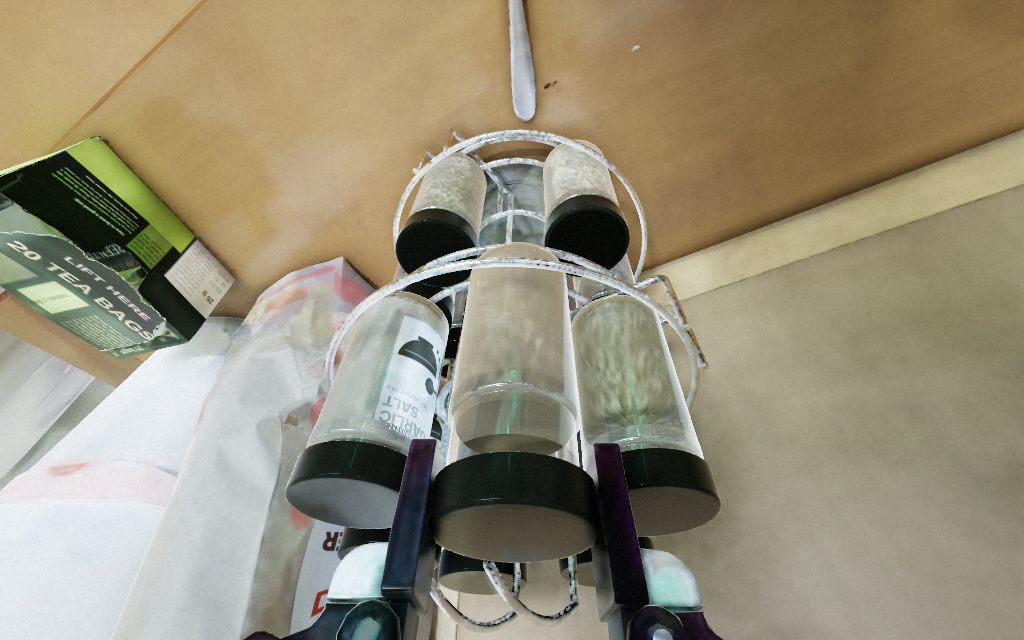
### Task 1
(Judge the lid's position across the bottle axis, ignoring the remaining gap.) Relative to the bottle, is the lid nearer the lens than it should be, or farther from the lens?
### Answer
Nearer
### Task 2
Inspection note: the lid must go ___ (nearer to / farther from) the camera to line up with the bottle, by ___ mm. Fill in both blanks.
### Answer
Farther from, 2 mm
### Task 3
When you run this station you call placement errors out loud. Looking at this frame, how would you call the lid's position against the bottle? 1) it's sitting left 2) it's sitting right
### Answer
2
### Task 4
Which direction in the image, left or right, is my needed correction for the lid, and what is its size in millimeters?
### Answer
Left, 1 mm
